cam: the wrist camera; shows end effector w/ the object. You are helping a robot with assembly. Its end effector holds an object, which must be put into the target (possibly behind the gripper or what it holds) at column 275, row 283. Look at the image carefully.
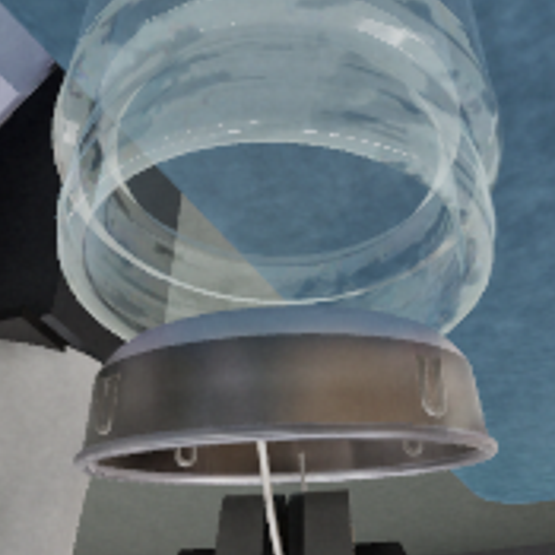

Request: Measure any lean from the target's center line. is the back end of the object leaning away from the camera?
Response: yes

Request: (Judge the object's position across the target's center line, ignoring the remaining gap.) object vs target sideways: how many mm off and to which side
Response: 1.2 mm, right

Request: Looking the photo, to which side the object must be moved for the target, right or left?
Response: Left

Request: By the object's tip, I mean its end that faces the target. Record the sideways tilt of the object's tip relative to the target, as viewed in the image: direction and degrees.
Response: Left, 3°

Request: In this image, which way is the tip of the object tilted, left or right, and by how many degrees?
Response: Left, 3 degrees

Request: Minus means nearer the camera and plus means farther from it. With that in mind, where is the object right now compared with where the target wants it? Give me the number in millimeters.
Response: +2.4 mm

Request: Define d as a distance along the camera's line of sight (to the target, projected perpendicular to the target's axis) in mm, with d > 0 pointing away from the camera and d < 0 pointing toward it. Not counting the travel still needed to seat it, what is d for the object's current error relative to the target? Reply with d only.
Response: 2.4

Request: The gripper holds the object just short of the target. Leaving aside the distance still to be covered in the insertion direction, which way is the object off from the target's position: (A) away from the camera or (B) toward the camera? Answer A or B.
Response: A
